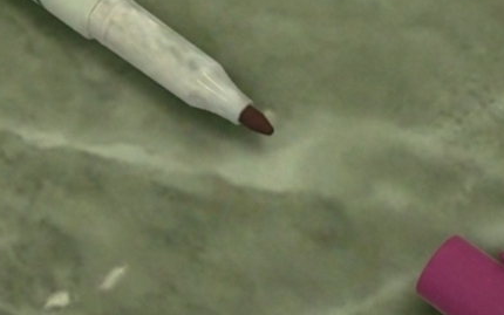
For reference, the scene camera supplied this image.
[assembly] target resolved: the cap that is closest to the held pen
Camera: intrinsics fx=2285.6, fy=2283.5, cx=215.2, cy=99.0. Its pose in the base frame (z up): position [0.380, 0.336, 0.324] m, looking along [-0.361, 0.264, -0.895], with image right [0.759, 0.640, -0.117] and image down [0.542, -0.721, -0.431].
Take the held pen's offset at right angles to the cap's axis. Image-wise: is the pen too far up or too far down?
Too far up

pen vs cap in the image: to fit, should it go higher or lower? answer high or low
low

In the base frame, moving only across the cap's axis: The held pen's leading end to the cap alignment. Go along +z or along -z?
+z

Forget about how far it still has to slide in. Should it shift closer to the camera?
Yes

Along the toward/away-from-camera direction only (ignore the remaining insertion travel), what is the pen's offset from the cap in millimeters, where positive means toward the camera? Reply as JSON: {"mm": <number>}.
{"mm": -1.8}

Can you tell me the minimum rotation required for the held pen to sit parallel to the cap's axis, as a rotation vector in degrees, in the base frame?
[0, 0, 0]

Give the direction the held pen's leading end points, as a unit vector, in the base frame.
[1.00, 0.00, 0.00]
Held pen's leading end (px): (272, 133)
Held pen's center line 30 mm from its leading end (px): (128, 30)
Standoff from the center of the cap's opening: 33.7 mm
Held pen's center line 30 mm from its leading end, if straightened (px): (128, 30)
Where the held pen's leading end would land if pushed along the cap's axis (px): (446, 256)
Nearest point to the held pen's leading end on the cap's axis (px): (263, 139)
